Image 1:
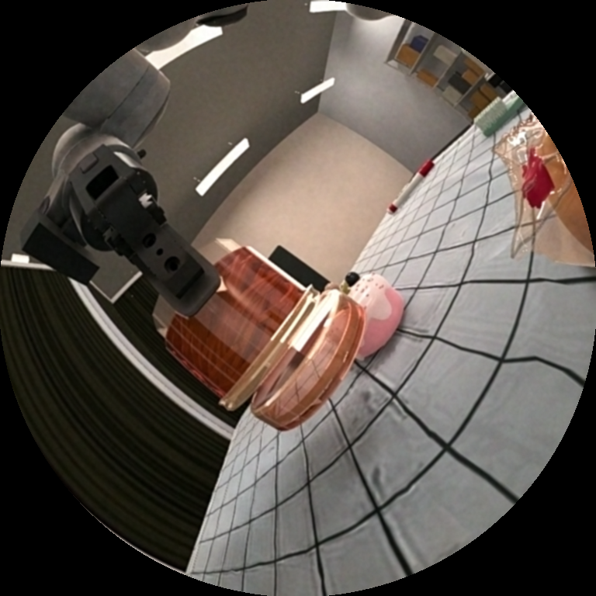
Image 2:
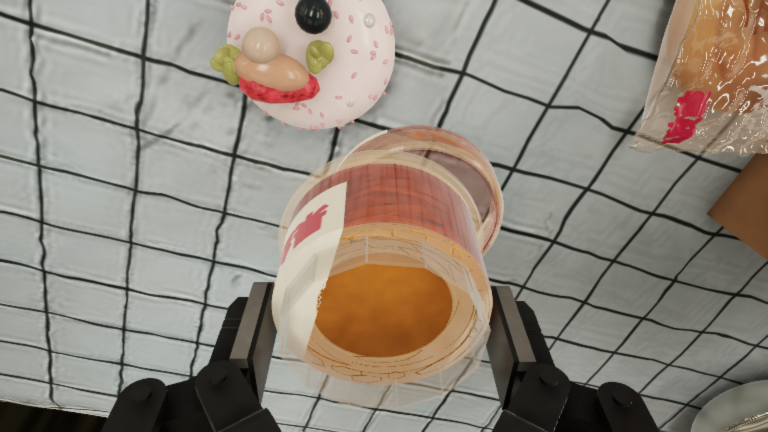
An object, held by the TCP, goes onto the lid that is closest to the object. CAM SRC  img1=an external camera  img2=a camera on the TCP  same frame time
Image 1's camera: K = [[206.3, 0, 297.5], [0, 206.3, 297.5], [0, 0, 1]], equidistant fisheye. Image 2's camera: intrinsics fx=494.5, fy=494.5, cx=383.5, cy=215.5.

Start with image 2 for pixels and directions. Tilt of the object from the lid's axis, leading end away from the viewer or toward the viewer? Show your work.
If it were straight, the object would be seen about 38° from end-on
It's seen about 35° from end-on
Its tail end leans 38 - 35 = 3° toward the viewer, so its leading end points away from the viewer
Answer: Away
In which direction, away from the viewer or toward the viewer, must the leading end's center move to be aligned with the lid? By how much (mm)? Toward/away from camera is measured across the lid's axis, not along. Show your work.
Image 2: leading end at [381, 237], lid at [416, 222]
Image 1: leading end at [274, 351], lid at [290, 348]
Let g be the gap along the axis, d the offset away from image 2's camera, and s the offset to the right in image 2
s ≈ -15.4 mm
In image 2 it looks 4.7 mm out along the axis: 0.6 g + 0.8 d + 0.05 s = 4.7
In image 1 it looks 6.7 mm out along the axis: 0.99 g - 0.03 d - 0.16 s = 6.7
Solving: g = 4.4 mm, d = 3.5 mm
Answer: 3.5 mm toward
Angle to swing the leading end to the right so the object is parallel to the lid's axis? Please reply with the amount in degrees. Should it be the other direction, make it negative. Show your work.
Leading end at [381, 237]
50 mm back along its center line: [383, 323]
If it were straight, that would be at [383, 328]
The difference has a component of 0.3 px to the left
At about 2.95 px/mm, that's 0.3 / 2.95 = 0.1 mm
Its tail end leans asin(0.1 / 50) = 0° that way
Answer: 0
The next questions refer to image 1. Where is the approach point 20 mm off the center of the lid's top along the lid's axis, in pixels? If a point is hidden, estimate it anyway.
[257, 325]
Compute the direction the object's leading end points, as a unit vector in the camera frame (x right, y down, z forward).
[0.78, 0.62, 0.03]
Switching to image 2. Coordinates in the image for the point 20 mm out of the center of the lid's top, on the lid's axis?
[420, 252]
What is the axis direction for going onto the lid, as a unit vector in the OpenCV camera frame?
[-0.02, -0.58, 0.81]
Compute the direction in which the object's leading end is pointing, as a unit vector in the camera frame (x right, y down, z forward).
[-0.02, -0.54, 0.84]
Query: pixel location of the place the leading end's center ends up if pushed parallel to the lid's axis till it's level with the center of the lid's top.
[381, 231]
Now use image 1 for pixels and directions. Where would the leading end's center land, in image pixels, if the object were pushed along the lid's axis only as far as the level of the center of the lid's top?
[280, 355]
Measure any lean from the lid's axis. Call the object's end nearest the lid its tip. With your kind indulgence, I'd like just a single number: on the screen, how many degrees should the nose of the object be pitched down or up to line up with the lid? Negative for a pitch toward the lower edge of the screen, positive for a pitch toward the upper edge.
+3°
